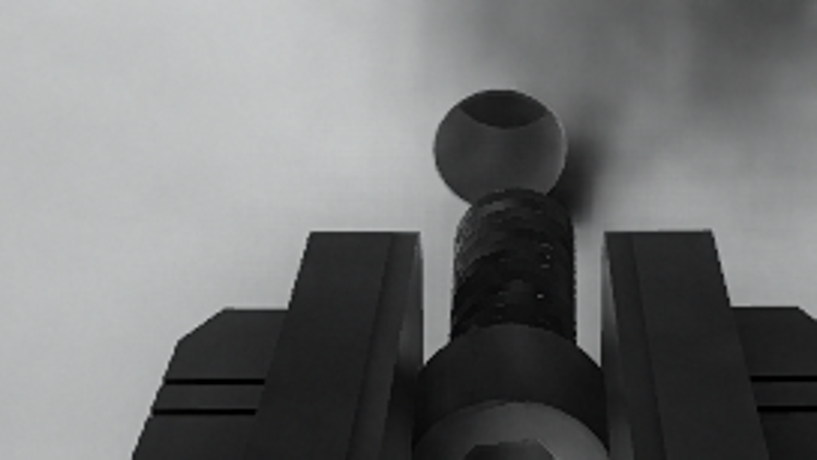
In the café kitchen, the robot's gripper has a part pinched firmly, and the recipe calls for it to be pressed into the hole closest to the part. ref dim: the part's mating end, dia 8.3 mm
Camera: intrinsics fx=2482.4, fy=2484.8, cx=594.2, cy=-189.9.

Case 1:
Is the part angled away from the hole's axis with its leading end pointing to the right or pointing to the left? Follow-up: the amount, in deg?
Left, 1°

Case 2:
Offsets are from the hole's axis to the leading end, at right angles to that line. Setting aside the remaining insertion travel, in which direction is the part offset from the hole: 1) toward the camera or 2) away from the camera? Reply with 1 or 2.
2

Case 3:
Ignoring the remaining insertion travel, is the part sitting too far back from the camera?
Yes.

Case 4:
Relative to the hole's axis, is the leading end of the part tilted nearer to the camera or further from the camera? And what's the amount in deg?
Nearer, 4°

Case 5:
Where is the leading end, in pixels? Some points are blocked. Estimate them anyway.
(515, 236)

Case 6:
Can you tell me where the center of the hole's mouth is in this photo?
(500, 151)

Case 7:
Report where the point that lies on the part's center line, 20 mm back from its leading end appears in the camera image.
(511, 407)

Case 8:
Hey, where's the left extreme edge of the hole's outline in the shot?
(434, 146)

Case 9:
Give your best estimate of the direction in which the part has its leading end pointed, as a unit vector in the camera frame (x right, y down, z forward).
[-0.02, -0.37, 0.93]

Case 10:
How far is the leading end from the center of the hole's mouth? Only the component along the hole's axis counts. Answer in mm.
1.9 mm

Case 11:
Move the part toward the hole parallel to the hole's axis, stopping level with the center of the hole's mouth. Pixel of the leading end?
(515, 223)
